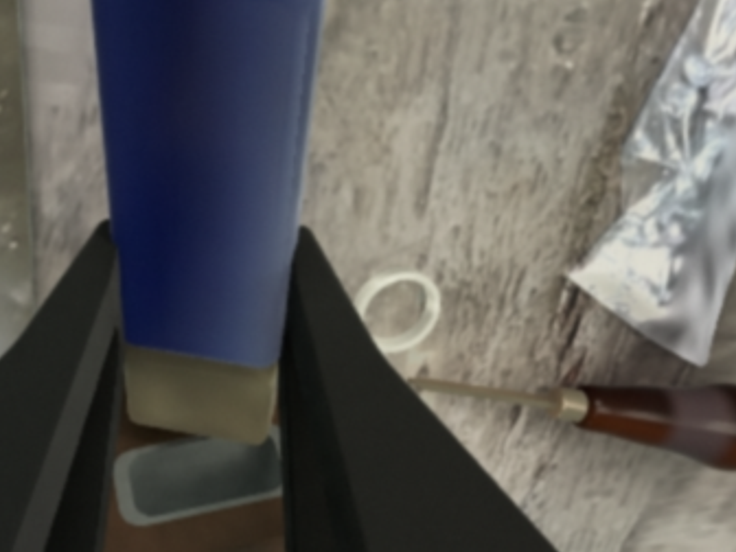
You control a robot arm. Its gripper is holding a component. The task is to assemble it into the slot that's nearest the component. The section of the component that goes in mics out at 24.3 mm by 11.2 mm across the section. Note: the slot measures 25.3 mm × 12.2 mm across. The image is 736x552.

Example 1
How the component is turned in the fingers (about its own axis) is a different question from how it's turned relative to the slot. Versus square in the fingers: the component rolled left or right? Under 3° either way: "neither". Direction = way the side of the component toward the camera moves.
left
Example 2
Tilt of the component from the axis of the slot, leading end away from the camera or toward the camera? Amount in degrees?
toward, 0.9°
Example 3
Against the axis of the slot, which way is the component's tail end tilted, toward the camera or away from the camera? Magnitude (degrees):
away, 0.9°
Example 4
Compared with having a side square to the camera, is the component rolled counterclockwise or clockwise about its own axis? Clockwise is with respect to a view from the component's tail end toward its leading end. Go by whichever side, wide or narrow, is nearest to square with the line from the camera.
clockwise
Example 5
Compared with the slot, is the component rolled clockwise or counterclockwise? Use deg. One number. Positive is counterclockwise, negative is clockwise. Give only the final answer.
-25.4
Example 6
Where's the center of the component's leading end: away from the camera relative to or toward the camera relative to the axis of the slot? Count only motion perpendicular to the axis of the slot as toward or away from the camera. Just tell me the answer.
away
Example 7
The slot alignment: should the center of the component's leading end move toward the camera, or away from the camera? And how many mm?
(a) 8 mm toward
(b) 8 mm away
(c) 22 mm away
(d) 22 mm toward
a
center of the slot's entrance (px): (206, 471)
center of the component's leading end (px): (202, 412)
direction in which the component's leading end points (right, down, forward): [-0.07, 0.69, 0.72]
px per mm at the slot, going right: 6.0
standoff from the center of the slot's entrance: 6 mm
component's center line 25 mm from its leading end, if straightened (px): (205, 311)
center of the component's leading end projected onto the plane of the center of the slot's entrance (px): (202, 432)
